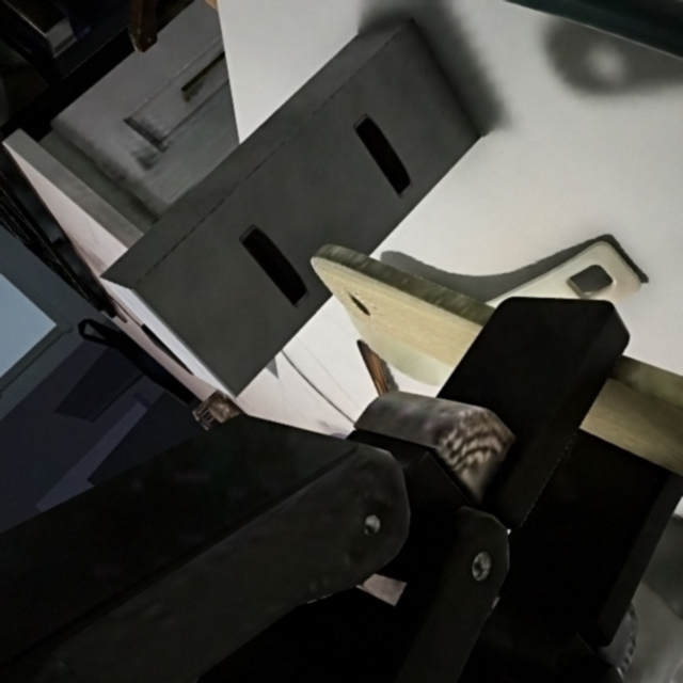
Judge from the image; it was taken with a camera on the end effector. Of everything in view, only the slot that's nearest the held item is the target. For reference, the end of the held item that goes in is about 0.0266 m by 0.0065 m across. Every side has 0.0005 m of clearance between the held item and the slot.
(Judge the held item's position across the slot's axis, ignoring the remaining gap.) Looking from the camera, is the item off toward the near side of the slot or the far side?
Far side

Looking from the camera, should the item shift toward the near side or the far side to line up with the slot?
Near side

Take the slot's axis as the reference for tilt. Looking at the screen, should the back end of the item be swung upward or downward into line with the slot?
upward

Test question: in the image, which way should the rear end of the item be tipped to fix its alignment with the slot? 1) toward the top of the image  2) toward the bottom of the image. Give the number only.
1

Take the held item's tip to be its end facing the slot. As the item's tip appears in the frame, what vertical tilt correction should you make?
Tip tilted down

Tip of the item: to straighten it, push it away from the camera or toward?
Toward

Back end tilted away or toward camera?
toward

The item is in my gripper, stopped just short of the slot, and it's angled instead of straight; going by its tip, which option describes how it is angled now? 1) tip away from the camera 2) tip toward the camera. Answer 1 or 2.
1
